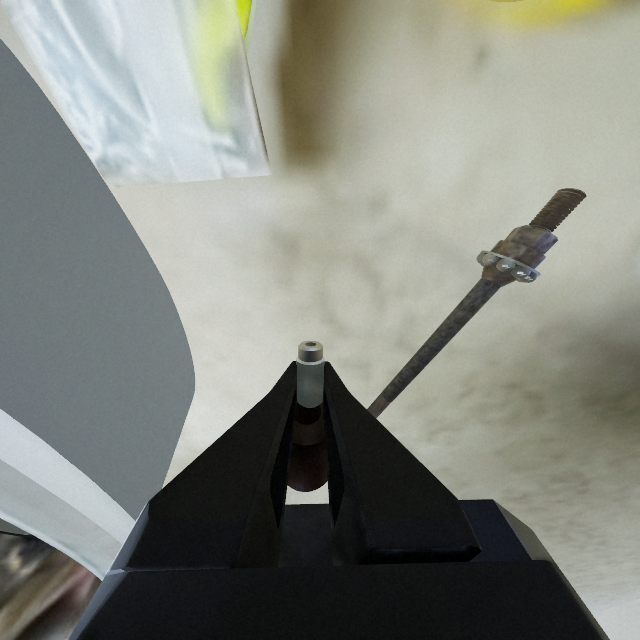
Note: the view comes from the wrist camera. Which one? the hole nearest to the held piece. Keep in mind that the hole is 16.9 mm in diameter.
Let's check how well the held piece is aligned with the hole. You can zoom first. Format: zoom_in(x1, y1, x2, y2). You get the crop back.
zoom_in(260, 330, 380, 450)
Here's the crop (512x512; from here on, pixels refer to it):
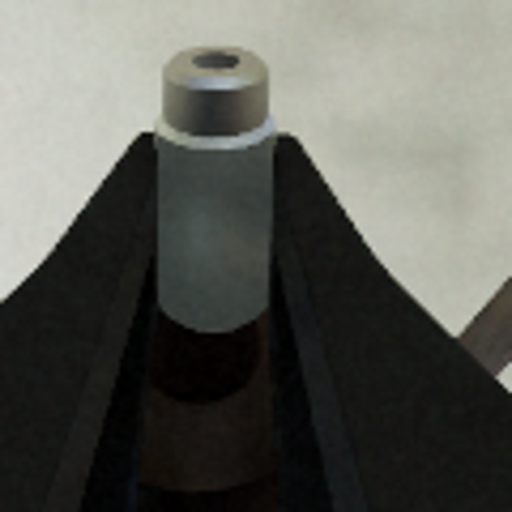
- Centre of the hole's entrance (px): (200, 345)
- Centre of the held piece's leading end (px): (213, 304)
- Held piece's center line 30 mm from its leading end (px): (215, 91)
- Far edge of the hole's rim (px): (201, 294)
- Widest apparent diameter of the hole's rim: 124 px
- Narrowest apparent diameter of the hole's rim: 107 px
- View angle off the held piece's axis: 53 degrees
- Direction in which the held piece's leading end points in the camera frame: [-0.02, 0.97, 0.23]
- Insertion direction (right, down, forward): [-0.03, 0.90, 0.44]
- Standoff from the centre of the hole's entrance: 8 mm
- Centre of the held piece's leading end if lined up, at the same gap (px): (200, 302)
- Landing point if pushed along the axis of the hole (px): (213, 348)
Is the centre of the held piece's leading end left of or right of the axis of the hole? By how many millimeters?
Right, 2 mm
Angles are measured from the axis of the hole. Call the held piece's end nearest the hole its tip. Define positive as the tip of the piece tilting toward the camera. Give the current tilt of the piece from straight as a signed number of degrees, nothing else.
13
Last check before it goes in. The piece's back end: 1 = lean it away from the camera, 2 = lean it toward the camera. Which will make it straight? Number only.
2
